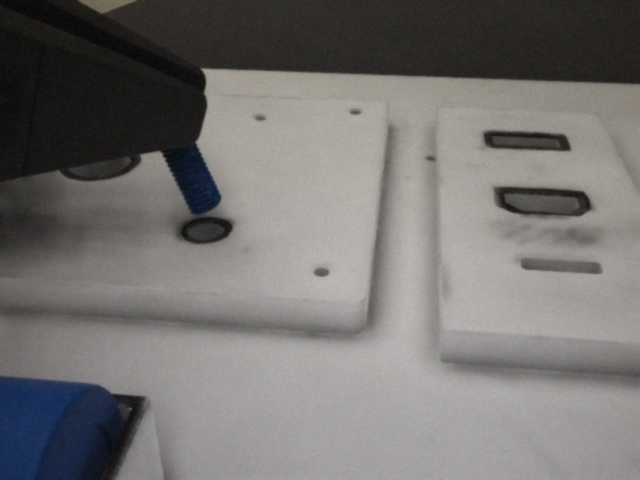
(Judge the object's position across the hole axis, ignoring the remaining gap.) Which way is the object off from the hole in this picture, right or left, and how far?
Right, 0.7 mm
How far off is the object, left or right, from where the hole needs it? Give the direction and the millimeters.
0.7 mm right
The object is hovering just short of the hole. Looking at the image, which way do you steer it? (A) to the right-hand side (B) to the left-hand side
B
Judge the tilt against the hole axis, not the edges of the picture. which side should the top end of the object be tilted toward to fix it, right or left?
right
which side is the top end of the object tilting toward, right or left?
left
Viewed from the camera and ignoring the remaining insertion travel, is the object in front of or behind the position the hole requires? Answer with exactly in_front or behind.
behind
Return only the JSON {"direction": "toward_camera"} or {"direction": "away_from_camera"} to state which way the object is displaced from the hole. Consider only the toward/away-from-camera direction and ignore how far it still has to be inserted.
{"direction": "away_from_camera"}
